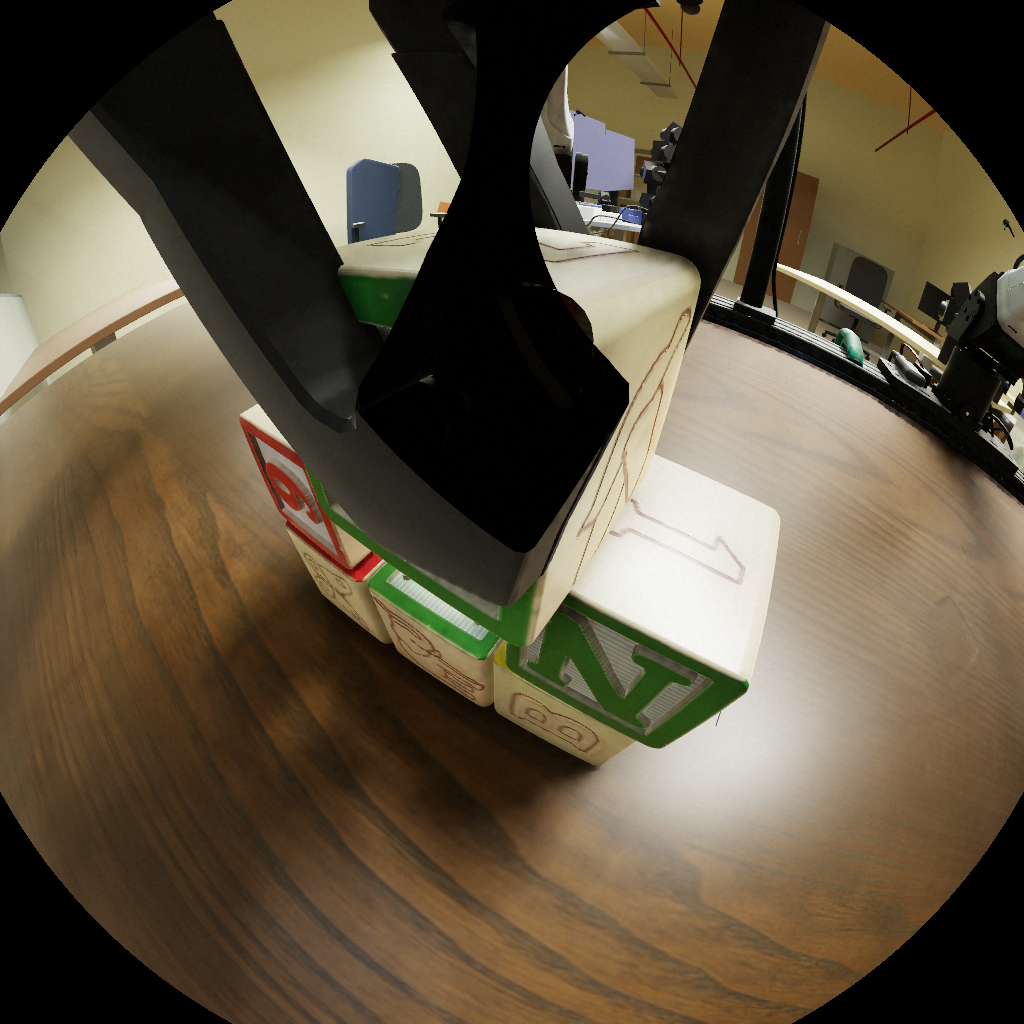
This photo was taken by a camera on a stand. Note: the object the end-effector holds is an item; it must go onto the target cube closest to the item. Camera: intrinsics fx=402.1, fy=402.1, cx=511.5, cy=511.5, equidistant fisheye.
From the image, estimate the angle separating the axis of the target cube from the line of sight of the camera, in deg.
37

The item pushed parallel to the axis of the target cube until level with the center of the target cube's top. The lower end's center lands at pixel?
(491, 623)

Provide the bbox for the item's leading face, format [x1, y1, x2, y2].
[322, 410, 643, 655]

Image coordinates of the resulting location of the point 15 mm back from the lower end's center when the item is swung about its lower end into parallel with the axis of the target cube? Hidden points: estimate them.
(490, 388)

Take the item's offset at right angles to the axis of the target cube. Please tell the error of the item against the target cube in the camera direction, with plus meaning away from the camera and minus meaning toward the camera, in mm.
-13.0 mm

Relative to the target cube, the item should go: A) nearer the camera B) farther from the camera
B

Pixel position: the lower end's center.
(490, 497)

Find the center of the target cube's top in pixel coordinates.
(464, 568)

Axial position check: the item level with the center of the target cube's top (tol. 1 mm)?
no

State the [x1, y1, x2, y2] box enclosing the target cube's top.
[360, 496, 564, 664]

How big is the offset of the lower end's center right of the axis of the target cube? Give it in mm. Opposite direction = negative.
+4.6

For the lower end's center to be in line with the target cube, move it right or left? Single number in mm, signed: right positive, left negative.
-4.6

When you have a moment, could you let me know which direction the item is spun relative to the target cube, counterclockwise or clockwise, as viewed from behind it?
Clockwise

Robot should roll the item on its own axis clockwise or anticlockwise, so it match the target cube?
anticlockwise

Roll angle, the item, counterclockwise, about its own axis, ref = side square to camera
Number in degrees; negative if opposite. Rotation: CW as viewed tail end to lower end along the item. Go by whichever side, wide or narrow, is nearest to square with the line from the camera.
-36

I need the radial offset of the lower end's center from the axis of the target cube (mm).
13.8
